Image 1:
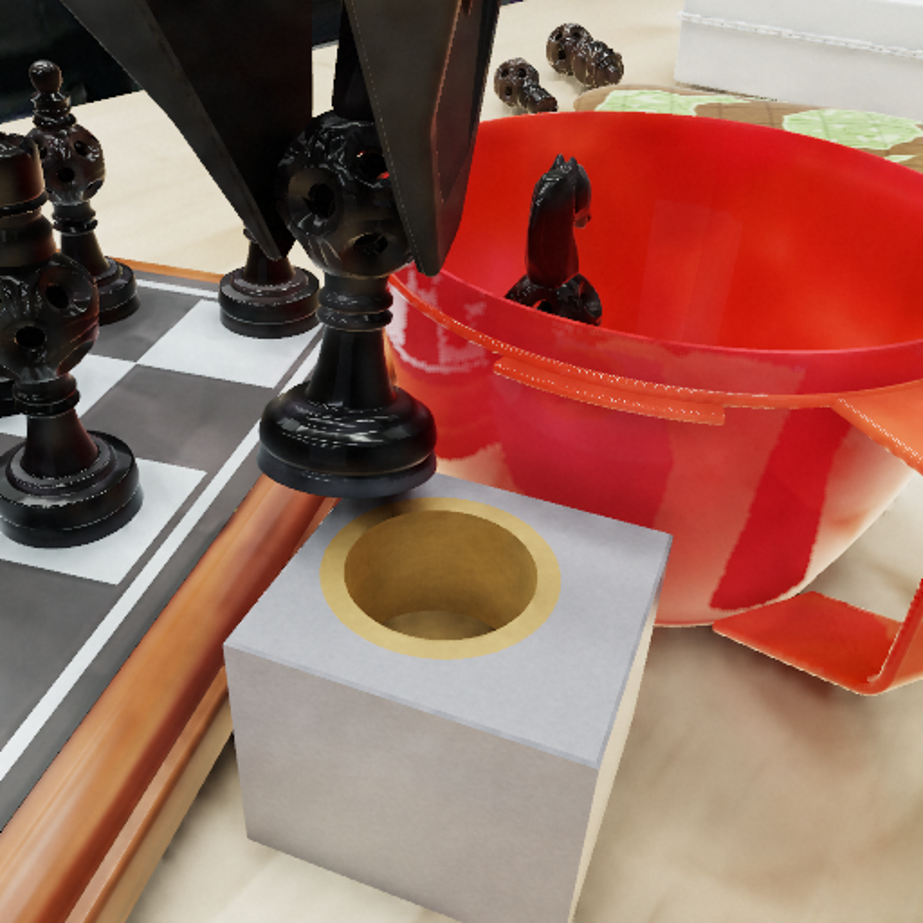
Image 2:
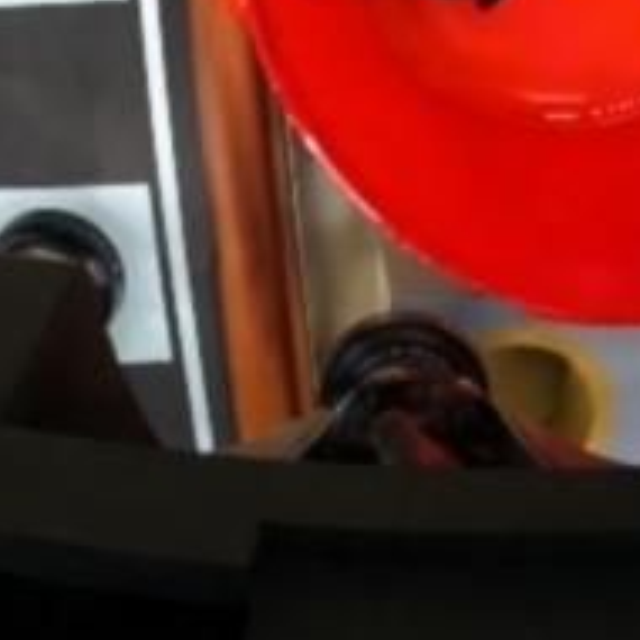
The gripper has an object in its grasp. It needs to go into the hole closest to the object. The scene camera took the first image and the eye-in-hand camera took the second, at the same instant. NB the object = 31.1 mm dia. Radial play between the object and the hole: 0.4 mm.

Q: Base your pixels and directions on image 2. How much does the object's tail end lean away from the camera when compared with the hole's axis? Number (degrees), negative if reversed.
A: -12
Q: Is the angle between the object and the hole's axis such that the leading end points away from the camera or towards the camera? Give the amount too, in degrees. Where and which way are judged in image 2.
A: Away, 12°
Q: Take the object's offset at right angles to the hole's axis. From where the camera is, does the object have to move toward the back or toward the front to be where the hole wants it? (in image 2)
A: back
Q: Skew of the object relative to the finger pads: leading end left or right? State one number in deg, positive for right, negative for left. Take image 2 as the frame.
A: -3
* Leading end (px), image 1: (347, 461)
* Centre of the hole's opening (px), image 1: (441, 570)
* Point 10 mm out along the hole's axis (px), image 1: (443, 522)
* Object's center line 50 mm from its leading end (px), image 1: (359, 163)
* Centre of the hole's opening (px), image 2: (513, 419)
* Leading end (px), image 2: (404, 392)
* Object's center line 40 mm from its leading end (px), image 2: (413, 445)
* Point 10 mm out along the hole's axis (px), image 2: (523, 441)
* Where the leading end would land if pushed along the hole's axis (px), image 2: (400, 374)
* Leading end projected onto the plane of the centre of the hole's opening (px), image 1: (348, 502)
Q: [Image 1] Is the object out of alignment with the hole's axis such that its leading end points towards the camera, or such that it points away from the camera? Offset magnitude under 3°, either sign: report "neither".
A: Towards
